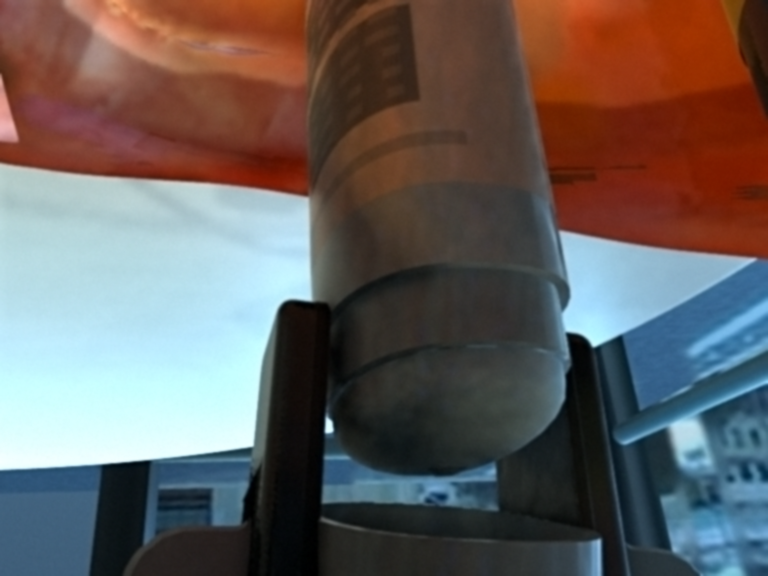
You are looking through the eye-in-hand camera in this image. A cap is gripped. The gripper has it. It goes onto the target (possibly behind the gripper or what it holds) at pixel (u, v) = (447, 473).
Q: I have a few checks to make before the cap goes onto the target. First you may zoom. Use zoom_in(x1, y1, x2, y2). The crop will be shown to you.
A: zoom_in(250, 146, 680, 576)
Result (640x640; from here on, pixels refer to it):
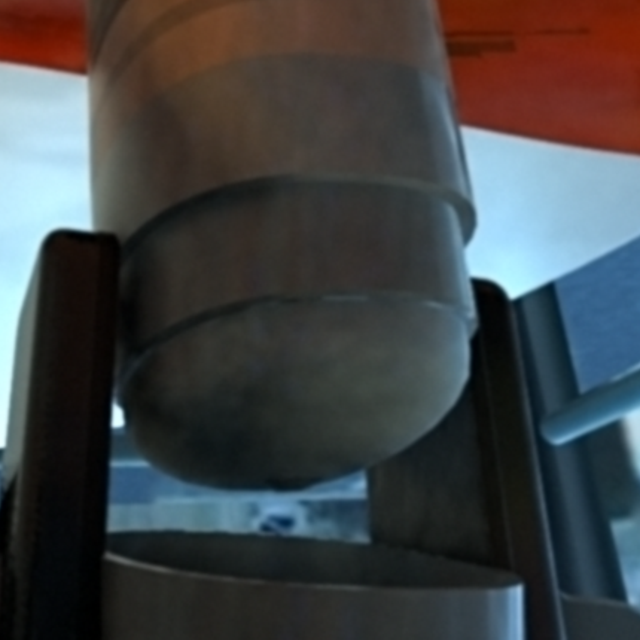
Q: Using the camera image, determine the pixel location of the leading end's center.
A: [276, 552]
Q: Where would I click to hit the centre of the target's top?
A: [293, 487]
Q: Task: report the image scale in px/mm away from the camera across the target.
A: 1.9
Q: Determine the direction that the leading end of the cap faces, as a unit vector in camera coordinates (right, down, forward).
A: [0.05, -0.97, 0.24]
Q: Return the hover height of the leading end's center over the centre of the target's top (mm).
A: 5 mm
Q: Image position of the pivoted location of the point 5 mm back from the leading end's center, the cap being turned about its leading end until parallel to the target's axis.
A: [283, 619]
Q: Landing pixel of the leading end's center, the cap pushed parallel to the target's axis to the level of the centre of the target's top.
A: [270, 484]
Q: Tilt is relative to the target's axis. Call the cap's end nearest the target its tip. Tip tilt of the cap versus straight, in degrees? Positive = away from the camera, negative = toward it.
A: -10°
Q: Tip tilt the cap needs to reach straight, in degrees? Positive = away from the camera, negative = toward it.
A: +10°
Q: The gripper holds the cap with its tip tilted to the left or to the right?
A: The tip is tilted to the right.
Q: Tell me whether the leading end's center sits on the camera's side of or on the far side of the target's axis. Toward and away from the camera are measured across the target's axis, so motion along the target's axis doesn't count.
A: camera's side
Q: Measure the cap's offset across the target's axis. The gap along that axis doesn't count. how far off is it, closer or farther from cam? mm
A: closer, 2 mm
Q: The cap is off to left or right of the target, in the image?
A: Left
